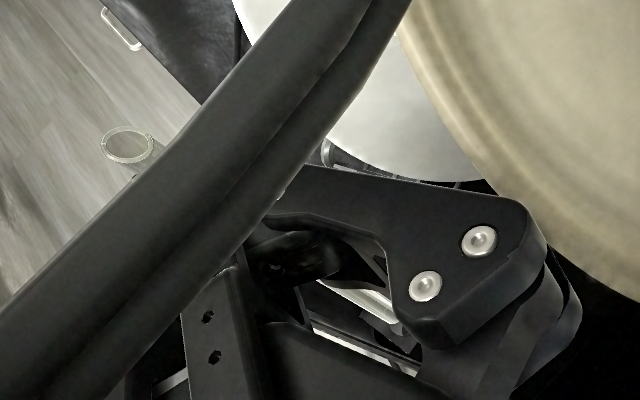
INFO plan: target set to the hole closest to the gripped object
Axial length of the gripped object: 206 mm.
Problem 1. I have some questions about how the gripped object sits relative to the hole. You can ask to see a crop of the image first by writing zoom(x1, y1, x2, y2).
zoom(350, 260, 450, 360)
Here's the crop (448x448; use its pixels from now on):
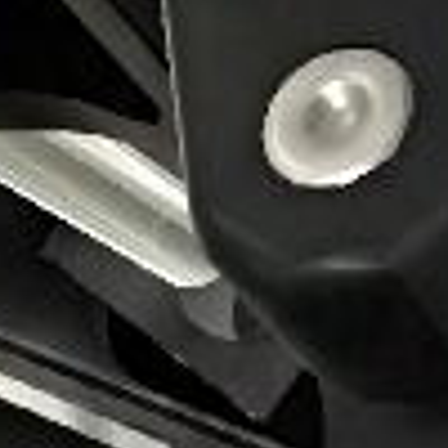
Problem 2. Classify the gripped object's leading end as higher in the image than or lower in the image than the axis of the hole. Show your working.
Leading end at (192,242), hole at (237,276)
Gap along the axis ≈ 0.1 mm
Pushed straight in, it lands at (192,243)
Its miss has a component of 37.4 px toward the top of the picture
Scale that way ≈ 8.91 px/mm
Offset = 37.4 / 8.91 = 4.2 mm
=> Higher
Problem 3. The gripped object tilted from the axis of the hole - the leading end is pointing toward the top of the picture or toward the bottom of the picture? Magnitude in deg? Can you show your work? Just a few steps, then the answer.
Leading end at (192,242)
50 mm back along its center line: (31,139)
If it were straight, that would be at (28,132)
The difference has a component of 7.6 px toward the bottom of the picture
At about 10.0 px/mm, that's 7.6 / 10.0 = 0.8 mm
Its rear end leans asin(0.8 / 50) = 1° that way, so its leading end points toward the top of the picture
=> Up, 1°
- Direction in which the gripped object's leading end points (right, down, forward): [0.41, 0.35, 0.84]
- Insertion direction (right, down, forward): [0.41, 0.36, 0.84]
